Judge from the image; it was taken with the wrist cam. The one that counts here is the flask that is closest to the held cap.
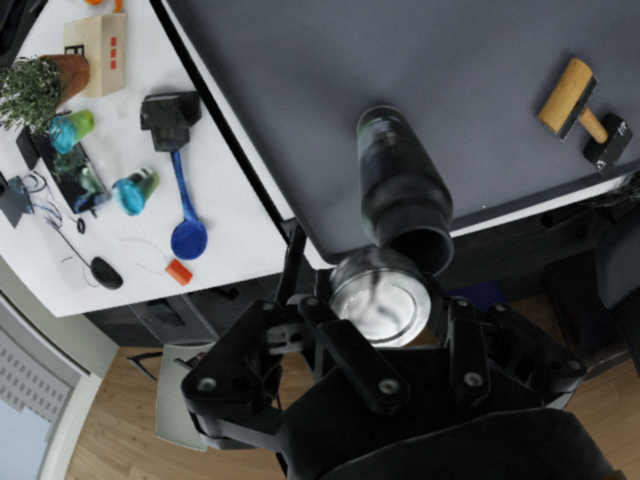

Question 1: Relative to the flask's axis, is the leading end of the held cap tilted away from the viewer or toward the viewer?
away
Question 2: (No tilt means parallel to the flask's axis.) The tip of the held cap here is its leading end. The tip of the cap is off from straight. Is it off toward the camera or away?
away
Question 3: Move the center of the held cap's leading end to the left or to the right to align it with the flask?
right
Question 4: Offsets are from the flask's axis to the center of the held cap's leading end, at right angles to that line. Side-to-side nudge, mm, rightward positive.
28 mm
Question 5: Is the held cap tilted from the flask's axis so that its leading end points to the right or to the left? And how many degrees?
left, 8.3°
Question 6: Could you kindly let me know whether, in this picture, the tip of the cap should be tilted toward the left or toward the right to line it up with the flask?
The tip should be tilted toward the right.
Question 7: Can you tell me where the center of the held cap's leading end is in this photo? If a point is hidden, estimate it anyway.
[374, 291]
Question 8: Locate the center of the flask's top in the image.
[417, 256]
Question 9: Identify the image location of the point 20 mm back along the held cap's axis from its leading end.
[380, 312]
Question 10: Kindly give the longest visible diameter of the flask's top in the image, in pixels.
76 px
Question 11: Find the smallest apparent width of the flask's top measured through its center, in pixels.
56 px
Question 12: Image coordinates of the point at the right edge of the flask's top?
[454, 250]
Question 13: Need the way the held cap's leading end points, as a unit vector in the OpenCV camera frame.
[0.03, -0.39, 0.92]
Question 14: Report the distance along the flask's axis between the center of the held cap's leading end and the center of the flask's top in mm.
23 mm
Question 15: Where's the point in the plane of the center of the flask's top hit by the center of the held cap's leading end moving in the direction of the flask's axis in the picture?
[373, 264]
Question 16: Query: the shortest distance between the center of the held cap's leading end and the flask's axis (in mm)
28 mm
